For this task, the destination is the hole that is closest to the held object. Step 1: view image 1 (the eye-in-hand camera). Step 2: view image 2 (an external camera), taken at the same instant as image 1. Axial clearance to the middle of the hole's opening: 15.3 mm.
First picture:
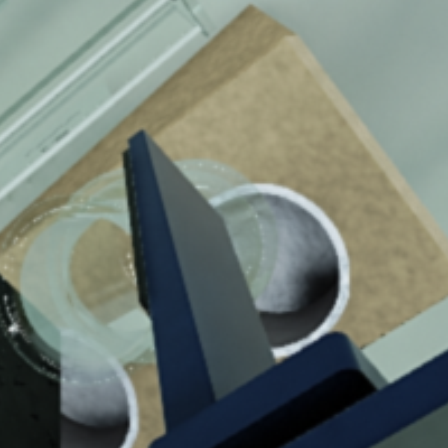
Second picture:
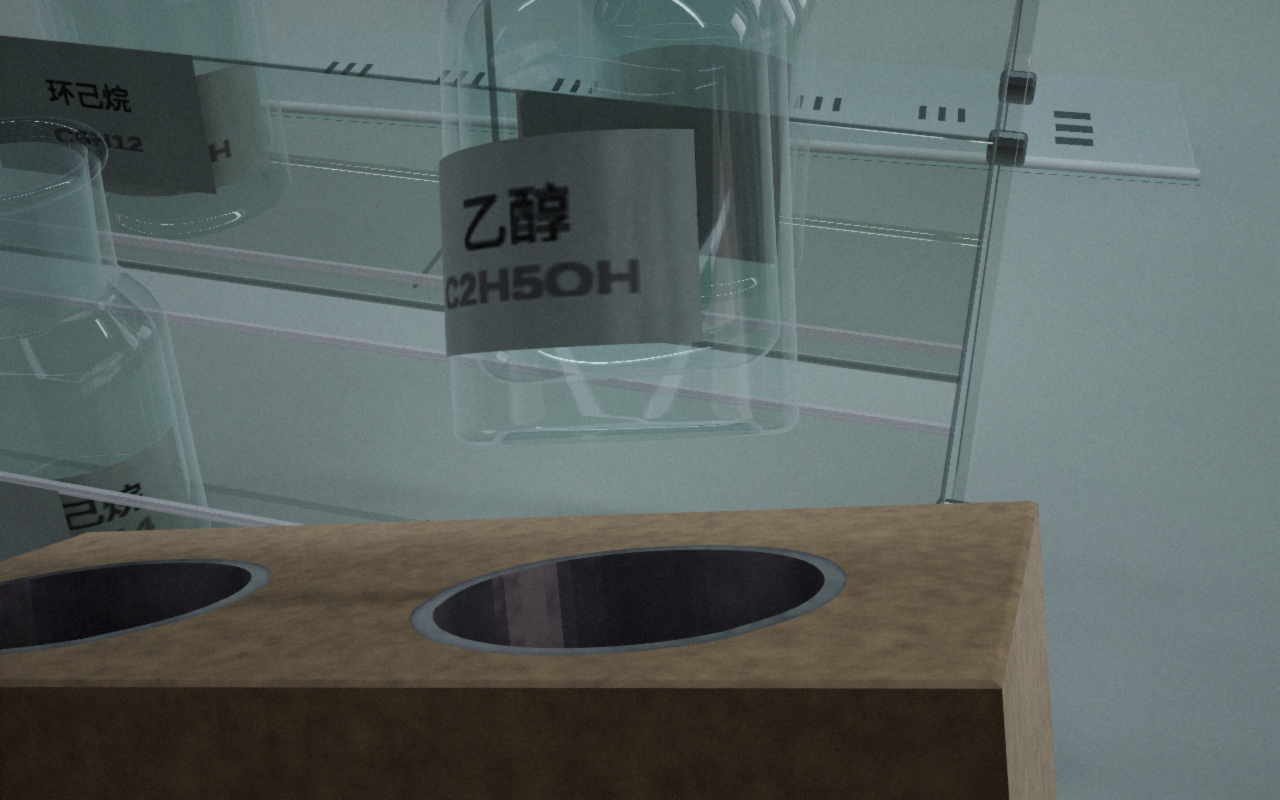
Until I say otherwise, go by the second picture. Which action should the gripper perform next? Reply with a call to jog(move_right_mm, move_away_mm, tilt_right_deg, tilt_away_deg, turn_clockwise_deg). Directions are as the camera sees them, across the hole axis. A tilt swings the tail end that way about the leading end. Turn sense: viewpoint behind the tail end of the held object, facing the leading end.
jog(-1.4, -18.5, -3, -6, 0)
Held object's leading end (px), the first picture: (198, 240)
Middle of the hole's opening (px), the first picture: (259, 272)
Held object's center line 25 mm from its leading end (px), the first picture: (173, 251)
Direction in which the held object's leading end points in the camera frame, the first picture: [0.34, -0.09, 0.94]
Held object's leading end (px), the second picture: (628, 438)
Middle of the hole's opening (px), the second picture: (630, 592)
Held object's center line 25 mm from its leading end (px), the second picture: (620, 241)
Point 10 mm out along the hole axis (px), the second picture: (622, 507)
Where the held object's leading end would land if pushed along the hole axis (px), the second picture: (638, 558)
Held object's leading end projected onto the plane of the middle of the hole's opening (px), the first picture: (209, 229)

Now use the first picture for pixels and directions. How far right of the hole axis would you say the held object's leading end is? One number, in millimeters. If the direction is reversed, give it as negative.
-14.6
